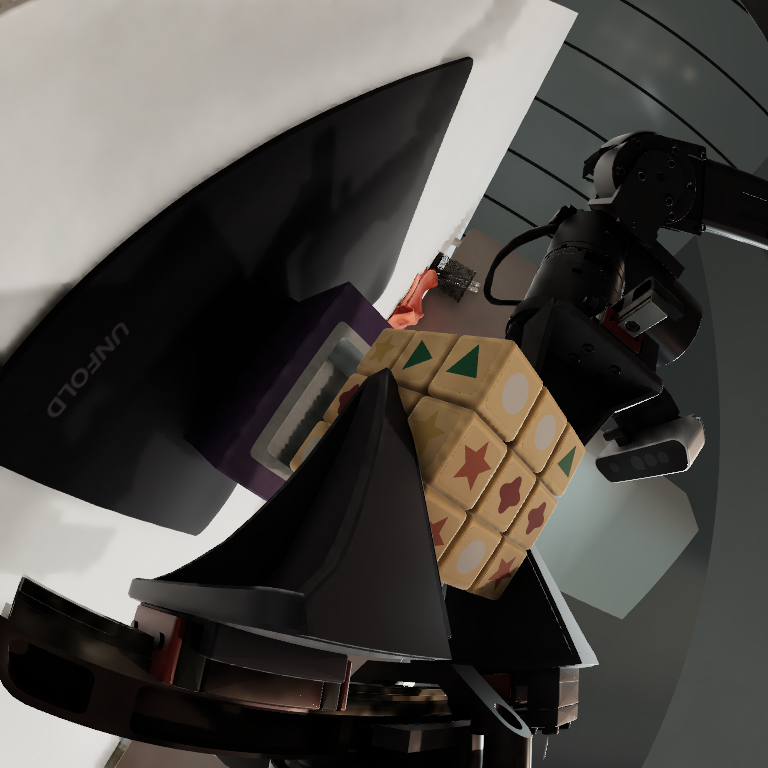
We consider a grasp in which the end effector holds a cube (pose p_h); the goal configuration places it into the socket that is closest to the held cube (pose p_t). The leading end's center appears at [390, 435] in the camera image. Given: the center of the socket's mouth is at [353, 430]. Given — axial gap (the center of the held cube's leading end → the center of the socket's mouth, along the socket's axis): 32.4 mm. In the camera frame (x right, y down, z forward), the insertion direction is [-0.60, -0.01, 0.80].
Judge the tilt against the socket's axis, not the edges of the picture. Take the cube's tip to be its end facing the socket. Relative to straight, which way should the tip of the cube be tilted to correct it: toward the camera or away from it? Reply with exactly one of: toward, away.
toward
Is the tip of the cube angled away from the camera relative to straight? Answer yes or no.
yes
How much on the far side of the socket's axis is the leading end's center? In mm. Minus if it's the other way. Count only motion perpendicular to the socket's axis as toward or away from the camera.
-5
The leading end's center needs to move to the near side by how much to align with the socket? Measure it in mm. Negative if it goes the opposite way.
-5
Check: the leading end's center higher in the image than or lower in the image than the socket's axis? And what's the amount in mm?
Higher, 1 mm
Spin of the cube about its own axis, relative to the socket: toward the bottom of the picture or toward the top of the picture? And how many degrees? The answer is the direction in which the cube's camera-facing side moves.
Down, 3 degrees
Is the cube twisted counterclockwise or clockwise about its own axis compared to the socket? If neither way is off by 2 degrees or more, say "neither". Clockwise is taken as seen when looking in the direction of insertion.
Counterclockwise
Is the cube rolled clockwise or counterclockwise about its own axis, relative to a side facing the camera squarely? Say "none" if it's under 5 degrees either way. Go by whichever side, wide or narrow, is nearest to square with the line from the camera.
Clockwise
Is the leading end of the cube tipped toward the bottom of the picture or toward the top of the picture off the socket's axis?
Up
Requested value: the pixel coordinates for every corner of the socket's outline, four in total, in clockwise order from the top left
[343, 334], [423, 413], [364, 517], [264, 450]
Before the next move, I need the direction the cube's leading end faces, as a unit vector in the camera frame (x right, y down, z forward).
[-0.52, -0.17, 0.84]
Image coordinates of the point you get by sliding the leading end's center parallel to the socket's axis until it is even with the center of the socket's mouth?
[344, 427]
